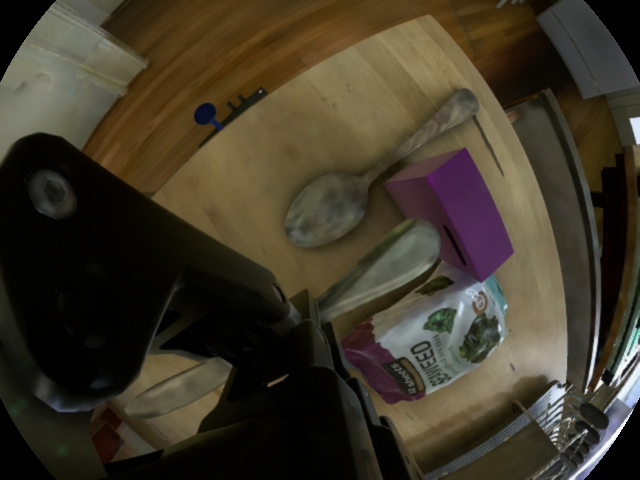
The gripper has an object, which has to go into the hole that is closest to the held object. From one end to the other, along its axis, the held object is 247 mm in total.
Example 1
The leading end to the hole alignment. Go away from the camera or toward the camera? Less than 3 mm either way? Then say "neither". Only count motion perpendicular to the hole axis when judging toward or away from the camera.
away
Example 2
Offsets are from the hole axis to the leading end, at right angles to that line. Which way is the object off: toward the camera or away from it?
Toward the camera, 11.0 mm.
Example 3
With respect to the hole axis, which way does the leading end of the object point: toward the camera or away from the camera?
away
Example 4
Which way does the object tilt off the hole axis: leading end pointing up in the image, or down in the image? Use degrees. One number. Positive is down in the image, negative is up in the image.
0
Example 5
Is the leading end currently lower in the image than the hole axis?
no
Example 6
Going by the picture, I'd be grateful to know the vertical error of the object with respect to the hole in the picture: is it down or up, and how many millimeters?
Up, 11.9 mm
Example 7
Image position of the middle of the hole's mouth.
x=455, y=246
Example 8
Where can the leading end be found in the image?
x=436, y=230
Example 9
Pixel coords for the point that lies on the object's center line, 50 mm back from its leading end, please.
x=350, y=293
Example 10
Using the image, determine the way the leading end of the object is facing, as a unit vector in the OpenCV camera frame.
[0.82, -0.57, -0.03]
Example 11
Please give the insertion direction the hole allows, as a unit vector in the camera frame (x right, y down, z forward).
[0.80, -0.59, -0.11]
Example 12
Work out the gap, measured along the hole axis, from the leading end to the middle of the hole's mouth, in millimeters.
6.4 mm
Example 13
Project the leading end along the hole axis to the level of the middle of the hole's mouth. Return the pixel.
x=446, y=222
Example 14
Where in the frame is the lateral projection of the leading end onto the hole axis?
x=446, y=253
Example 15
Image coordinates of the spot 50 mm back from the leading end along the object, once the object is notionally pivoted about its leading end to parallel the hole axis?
x=351, y=293
